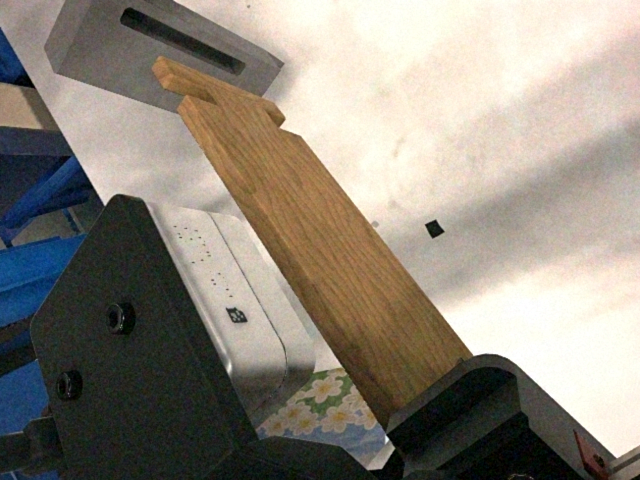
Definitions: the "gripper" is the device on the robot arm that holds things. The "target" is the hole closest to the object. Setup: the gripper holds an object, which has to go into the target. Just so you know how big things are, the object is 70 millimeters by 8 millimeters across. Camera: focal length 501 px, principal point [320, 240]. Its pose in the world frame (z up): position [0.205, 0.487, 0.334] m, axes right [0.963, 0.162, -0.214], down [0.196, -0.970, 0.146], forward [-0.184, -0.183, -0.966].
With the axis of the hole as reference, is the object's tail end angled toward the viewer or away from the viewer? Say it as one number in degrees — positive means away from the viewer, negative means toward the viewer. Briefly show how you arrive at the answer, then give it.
If it were straight, the object would be seen about 42° from end-on
It's seen about 45° from end-on
Its tail end leans 45 - 42 = 3° away from the viewer, so its leading end points toward the viewer
Answer: 3
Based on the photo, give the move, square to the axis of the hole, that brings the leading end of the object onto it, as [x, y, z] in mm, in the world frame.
[-0.3, -1.4, -1.2]
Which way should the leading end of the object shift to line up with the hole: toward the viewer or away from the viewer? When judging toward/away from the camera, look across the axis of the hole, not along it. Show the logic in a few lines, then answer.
Leading end at [218, 87], hole at [189, 45]
Gap along the axis ≈ 37.3 mm
Pushed straight in, it lands at [189, 42]
Its miss has a component of 3.0 px toward the viewer
Scale that way ≈ 1.81 px/mm
Offset = 3.0 / 1.81 = 1.7 mm
Answer: Away
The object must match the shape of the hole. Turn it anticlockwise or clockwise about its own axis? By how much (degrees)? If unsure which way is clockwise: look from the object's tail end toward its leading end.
Anticlockwise, 1°
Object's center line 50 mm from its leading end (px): [272, 161]
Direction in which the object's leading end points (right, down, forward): [-0.53, -0.74, 0.42]
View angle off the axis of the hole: 37°
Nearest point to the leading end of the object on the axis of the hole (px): [219, 90]
